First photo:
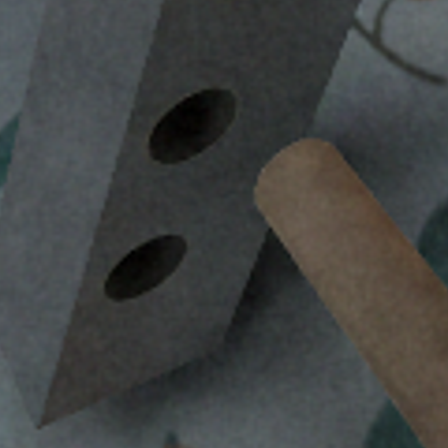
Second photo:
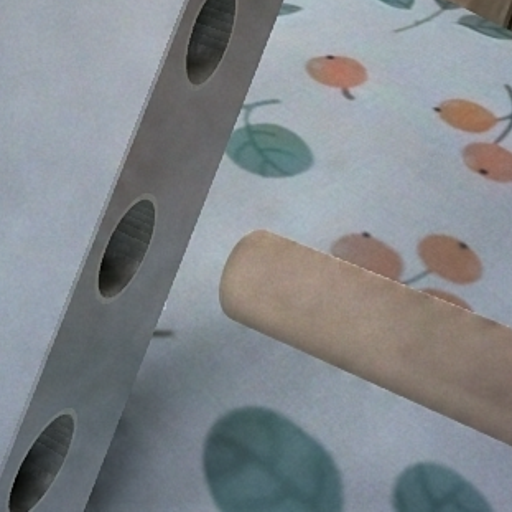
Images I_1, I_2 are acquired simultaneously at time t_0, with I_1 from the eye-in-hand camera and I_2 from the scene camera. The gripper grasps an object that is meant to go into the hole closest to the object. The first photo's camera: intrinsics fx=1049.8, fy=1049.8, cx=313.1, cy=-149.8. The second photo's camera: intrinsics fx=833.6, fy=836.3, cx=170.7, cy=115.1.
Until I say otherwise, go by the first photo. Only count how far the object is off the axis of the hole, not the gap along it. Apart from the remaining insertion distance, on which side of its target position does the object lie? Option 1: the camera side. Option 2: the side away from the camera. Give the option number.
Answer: 2

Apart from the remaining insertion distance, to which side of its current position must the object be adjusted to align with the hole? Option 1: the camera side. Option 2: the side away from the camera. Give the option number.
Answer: 1

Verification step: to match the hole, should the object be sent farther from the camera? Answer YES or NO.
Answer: NO

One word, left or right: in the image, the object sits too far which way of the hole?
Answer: right

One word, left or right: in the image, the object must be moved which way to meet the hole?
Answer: left

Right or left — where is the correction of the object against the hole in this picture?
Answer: Left
